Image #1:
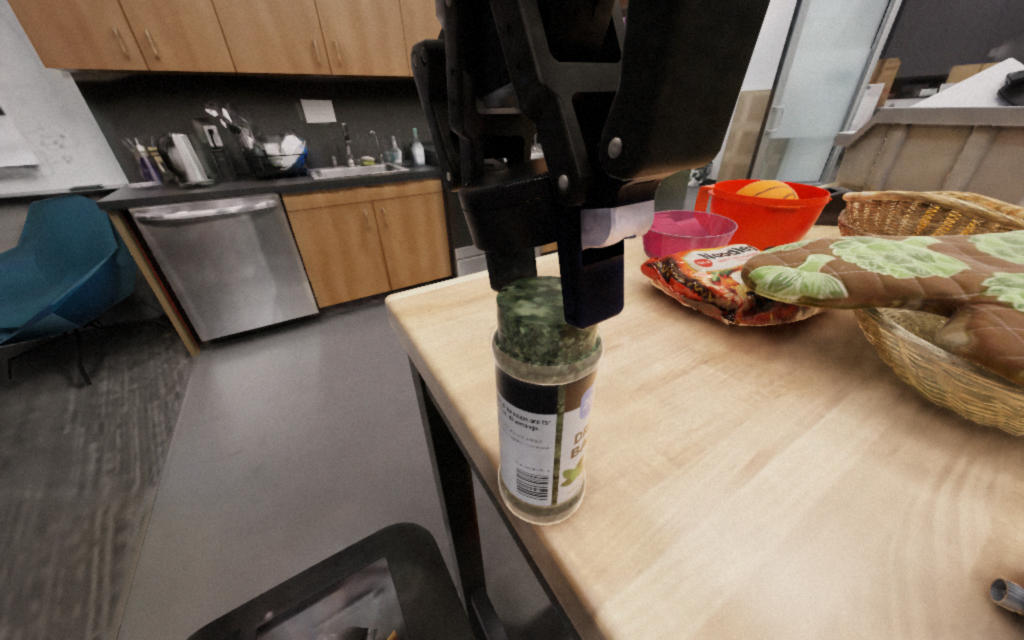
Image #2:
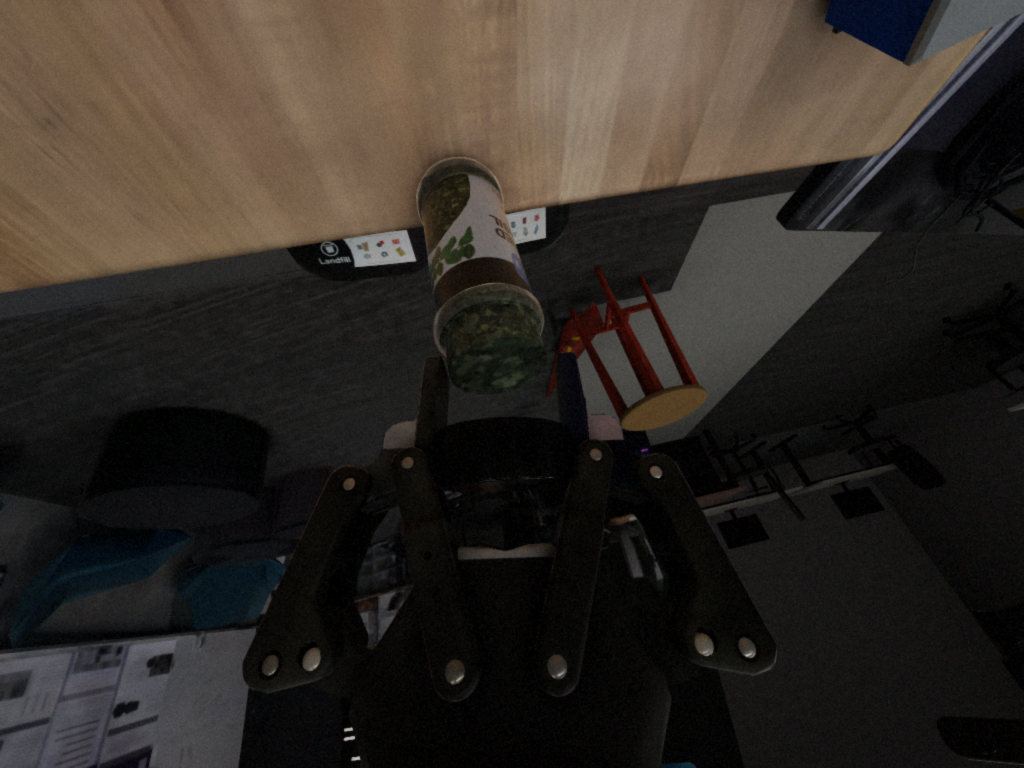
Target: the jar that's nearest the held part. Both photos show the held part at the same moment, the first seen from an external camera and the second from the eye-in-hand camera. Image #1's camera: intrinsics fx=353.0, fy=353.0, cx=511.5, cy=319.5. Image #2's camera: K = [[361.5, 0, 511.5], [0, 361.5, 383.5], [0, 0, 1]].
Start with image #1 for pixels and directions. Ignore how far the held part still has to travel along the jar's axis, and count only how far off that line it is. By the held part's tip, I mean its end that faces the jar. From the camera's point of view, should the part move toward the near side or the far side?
Toward the near side.
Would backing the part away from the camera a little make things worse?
Yes
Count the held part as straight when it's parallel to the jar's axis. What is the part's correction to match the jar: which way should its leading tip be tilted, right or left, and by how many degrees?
Left, 14 degrees
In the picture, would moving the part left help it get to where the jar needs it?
No
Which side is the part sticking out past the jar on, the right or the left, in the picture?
left
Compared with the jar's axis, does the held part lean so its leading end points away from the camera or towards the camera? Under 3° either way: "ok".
ok
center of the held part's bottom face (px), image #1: [539, 225]
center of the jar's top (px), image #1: [547, 297]
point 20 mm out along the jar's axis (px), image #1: [549, 249]
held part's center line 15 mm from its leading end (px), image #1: [530, 183]
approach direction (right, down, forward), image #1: [0.02, 0.86, 0.52]
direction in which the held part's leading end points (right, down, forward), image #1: [0.26, 0.85, 0.46]
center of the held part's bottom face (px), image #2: [502, 433]
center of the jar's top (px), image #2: [498, 368]
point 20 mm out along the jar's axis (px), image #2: [508, 410]
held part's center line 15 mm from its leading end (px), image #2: [503, 473]
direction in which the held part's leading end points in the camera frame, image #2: [-0.05, -0.94, 0.34]
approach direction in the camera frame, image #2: [-0.21, -0.84, 0.50]
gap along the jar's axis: 28.1 mm
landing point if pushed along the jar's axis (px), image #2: [489, 372]
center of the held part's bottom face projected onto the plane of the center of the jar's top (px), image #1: [538, 294]
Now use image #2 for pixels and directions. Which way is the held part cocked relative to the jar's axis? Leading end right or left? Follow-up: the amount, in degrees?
right, 10°
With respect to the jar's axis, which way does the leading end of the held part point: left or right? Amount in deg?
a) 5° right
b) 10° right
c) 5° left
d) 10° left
b
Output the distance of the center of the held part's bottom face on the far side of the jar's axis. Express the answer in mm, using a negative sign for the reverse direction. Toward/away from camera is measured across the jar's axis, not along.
1.5
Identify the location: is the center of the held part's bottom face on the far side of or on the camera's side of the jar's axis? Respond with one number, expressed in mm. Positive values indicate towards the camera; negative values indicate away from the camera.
-1.5
